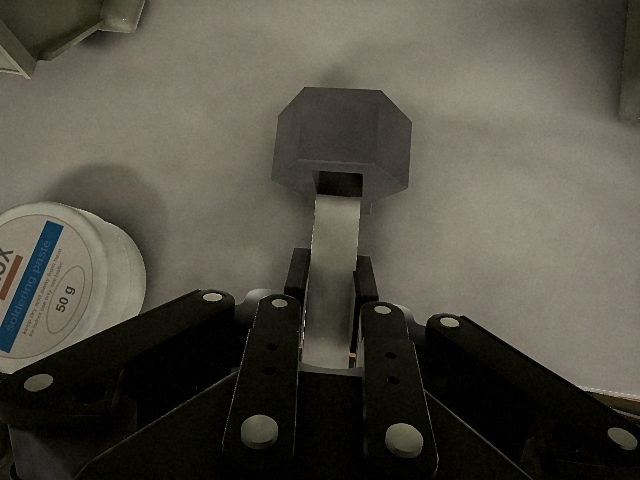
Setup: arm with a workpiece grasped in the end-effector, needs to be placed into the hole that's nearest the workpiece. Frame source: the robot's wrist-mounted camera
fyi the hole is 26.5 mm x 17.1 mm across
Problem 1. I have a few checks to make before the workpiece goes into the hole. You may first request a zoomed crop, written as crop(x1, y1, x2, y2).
crop(200, 90, 520, 410)
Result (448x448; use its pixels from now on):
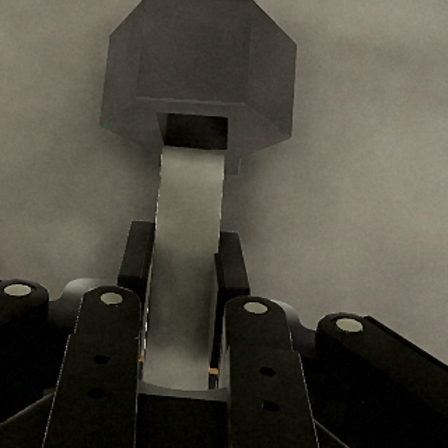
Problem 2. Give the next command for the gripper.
Twist the workpiece 6 degrees counterclockwise, as seen from its tail end. Move the workpiece 13.1 mm toward the camera. Then push it straight in.
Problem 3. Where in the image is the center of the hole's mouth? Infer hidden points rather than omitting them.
(193, 132)
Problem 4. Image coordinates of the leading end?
(191, 156)
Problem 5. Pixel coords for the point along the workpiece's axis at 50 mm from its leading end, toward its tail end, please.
(175, 344)
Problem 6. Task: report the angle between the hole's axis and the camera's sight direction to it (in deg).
72 degrees
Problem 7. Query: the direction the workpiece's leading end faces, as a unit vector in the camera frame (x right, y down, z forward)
[0.09, -0.98, 0.18]
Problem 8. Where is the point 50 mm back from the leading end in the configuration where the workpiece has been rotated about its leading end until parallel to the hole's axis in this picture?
(174, 344)
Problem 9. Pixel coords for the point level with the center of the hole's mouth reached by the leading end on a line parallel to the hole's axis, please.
(192, 147)
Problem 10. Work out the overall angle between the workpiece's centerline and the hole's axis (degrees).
1 degree
